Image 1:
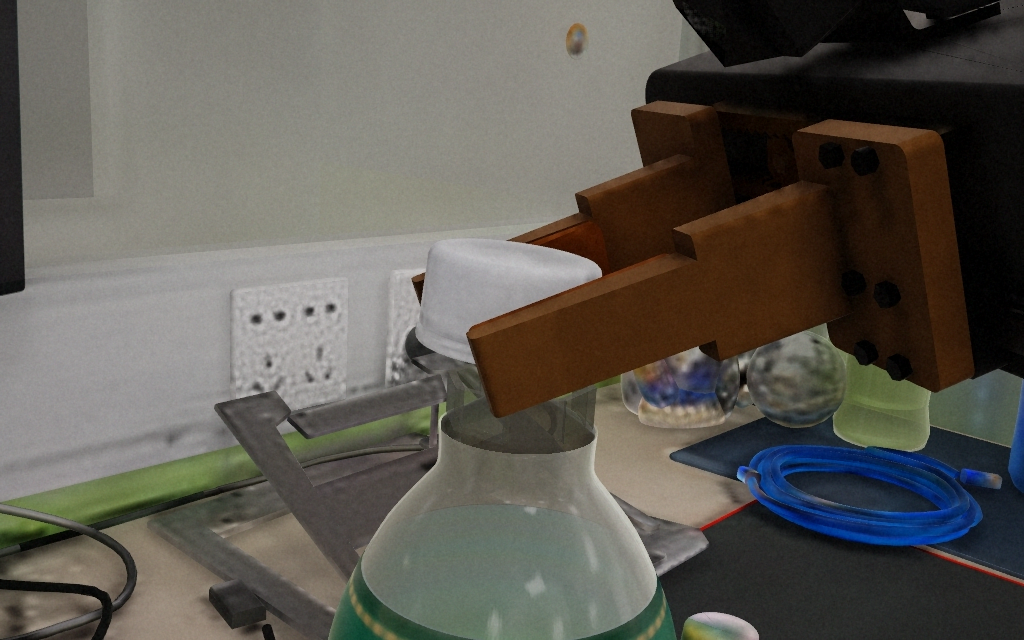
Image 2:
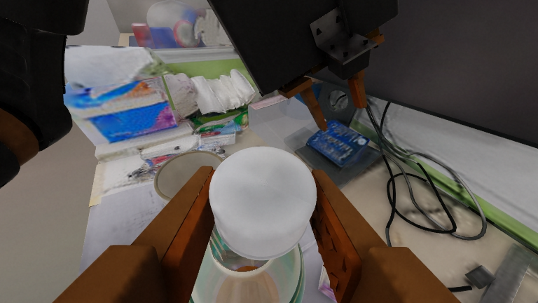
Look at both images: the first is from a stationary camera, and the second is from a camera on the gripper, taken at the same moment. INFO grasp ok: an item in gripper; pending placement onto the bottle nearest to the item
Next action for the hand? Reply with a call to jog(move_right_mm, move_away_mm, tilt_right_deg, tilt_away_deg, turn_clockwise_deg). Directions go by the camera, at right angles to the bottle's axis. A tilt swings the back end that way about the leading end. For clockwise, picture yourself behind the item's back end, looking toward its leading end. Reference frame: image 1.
jog(3.3, -4.9, -4, -1, 0)
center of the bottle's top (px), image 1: (521, 379)
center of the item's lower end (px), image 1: (503, 346)
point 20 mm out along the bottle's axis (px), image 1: (528, 260)
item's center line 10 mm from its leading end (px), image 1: (511, 288)
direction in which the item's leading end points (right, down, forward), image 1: [-0.13, 0.97, 0.22]
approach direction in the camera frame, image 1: [-0.06, 0.97, 0.23]
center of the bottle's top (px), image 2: (244, 219)
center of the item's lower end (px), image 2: (262, 208)
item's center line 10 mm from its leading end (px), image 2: (263, 193)
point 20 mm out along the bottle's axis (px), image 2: (243, 182)
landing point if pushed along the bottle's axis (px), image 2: (261, 215)
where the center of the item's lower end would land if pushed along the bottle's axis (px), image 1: (502, 369)
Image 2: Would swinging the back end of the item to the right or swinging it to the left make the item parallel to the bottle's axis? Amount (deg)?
1 degree right
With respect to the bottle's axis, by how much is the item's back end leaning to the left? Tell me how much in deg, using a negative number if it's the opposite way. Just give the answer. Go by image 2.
+1
